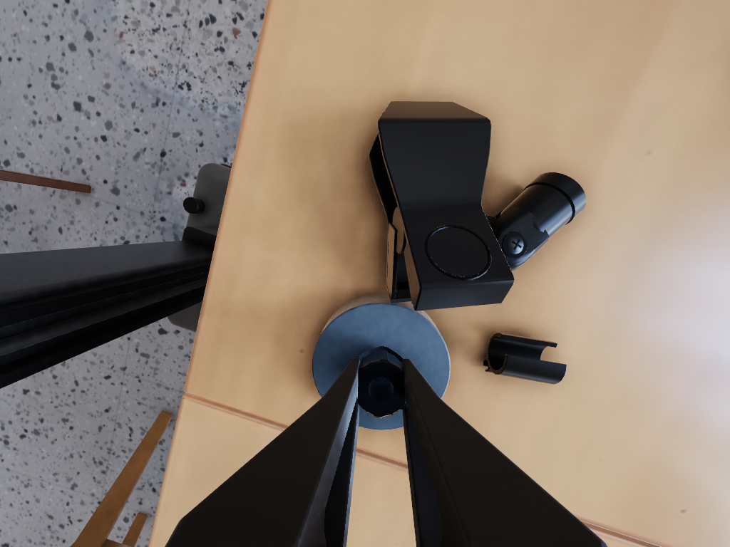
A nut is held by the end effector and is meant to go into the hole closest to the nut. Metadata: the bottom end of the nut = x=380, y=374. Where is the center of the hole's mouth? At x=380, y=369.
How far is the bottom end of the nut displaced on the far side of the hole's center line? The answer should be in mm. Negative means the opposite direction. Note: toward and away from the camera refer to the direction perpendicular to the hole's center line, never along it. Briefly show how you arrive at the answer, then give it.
Leading end at x=380, y=374, hole at x=380, y=369
Gap along the axis ≈ 6.7 mm
Pushed straight in, it lands at x=380, y=366
Its miss has a component of 3.9 px toward the camera
Scale that way ≈ 2.03 px/mm
Offset = 3.9 / 2.03 = 1.9 mm
=> -1.9
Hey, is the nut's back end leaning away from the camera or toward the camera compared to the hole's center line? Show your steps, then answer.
Leading end at x=380, y=374
10 mm back along its center line: x=381, y=383
If it were straight, that would be at x=381, y=387
The difference has a component of 4.3 px toward the camera
At about 2.32 px/mm, that's 4.3 / 2.32 = 1.9 mm
Its back end leans asin(1.9 / 10) = 11° that way, so its leading end points away from the camera
=> Toward
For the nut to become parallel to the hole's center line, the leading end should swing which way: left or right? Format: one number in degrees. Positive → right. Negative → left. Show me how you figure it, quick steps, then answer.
Leading end at x=380, y=374
10 mm back along its center line: x=381, y=383
If it were straight, that would be at x=381, y=387
The difference has a component of 0.2 px left
At about 2.55 px/mm, that's 0.2 / 2.55 = 0.1 mm
Its back end leans asin(0.1 / 10) = 1° that way, so its leading end points right
=> -1
